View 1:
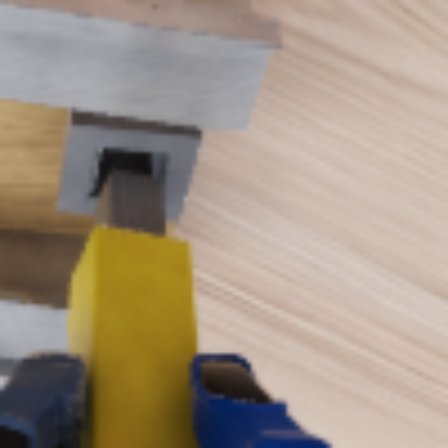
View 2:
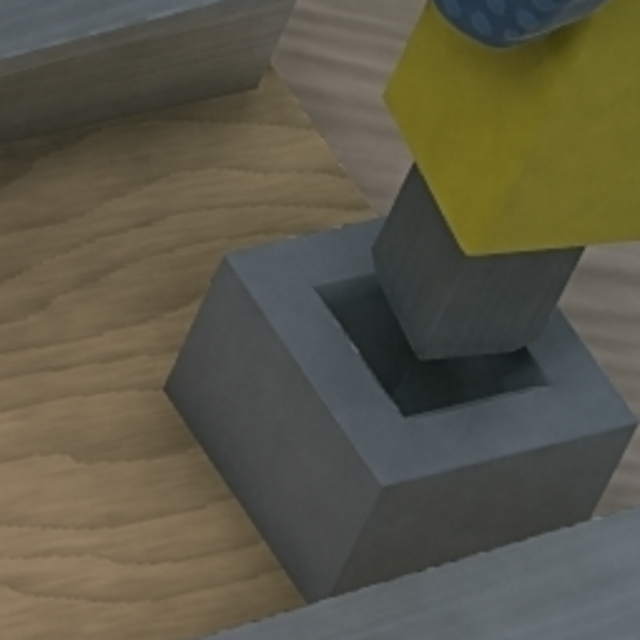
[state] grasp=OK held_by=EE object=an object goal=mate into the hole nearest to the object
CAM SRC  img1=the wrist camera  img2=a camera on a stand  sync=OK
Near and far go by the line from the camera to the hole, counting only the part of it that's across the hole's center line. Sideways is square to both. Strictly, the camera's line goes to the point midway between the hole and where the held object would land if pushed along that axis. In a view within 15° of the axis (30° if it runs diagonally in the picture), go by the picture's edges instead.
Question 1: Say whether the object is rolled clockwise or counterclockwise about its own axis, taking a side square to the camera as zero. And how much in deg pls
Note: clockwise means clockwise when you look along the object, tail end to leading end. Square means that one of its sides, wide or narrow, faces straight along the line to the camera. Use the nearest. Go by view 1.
Can't tell exactly from this view: somewhere between 23.0° clockwise and 5.0° counterclockwise. A closer look or another angle would help.

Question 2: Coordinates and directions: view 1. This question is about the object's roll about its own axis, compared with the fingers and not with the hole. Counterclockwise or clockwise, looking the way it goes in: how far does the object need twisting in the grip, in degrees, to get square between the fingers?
counterclockwise, 13.6 degrees

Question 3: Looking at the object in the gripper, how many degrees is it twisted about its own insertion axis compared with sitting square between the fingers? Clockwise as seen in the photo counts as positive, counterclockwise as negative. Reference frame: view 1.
13.6°

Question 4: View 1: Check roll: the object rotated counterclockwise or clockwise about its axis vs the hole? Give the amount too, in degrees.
8.2° clockwise

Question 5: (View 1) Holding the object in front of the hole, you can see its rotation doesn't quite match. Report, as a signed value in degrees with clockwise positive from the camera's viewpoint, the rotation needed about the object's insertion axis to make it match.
-8.2 degrees

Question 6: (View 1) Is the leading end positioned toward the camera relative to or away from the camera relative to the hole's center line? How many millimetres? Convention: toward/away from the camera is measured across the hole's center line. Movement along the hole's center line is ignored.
0 mm

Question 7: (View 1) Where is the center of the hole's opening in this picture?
(127, 176)

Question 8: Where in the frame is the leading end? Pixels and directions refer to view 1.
(128, 187)

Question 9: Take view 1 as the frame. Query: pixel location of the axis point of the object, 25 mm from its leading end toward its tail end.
(130, 287)

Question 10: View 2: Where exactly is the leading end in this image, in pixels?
(444, 316)

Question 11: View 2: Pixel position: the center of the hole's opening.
(432, 336)

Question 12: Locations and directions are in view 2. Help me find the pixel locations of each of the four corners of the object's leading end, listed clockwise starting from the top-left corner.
(367, 274), (474, 265), (522, 357), (414, 367)

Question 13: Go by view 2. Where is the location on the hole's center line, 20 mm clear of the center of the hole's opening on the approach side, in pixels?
(506, 181)

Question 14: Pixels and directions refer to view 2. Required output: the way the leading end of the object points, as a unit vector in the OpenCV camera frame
[-0.28, 0.64, 0.71]

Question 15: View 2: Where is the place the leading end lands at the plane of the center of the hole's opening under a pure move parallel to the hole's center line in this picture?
(434, 337)

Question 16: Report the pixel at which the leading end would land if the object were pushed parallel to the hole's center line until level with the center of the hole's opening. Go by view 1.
(128, 176)
